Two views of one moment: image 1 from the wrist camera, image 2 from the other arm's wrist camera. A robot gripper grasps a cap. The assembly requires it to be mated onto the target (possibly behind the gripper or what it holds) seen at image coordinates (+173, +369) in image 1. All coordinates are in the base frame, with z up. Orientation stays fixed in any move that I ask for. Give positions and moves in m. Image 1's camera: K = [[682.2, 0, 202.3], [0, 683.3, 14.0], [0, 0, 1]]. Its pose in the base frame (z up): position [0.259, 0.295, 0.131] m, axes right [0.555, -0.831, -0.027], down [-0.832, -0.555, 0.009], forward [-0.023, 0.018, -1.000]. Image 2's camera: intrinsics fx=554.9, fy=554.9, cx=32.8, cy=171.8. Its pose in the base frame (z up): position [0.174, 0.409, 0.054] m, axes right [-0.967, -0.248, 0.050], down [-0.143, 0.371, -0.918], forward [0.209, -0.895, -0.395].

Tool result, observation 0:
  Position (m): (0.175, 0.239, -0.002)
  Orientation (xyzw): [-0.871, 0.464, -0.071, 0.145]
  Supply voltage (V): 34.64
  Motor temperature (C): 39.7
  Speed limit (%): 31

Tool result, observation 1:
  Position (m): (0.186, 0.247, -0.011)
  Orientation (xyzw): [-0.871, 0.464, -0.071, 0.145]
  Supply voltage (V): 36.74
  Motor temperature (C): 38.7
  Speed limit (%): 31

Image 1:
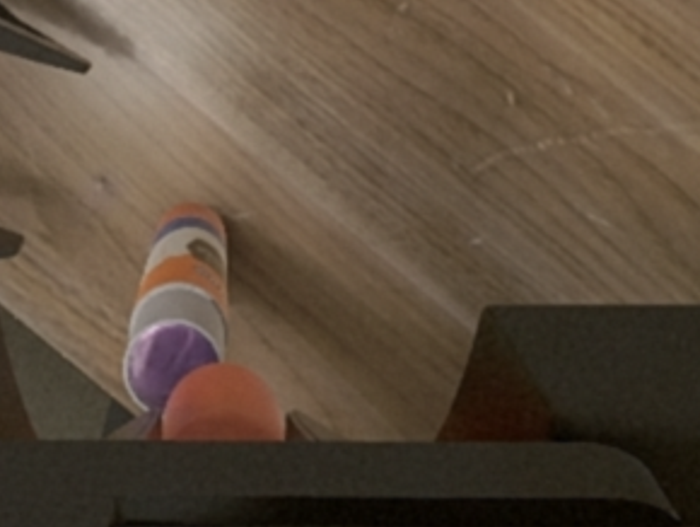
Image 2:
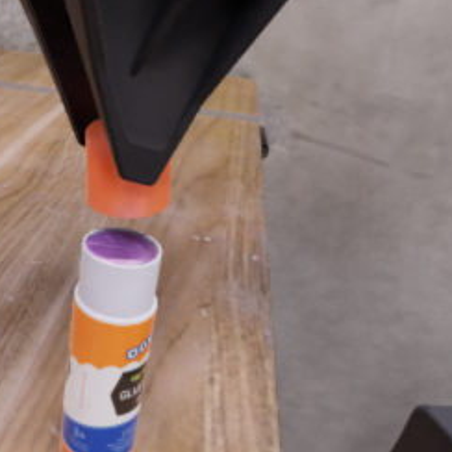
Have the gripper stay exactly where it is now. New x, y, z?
(0.186, 0.247, -0.011)

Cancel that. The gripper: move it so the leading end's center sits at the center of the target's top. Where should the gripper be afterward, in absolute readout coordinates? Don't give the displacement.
(0.185, 0.261, -0.021)

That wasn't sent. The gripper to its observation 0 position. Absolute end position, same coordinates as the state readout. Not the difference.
(0.175, 0.239, -0.002)
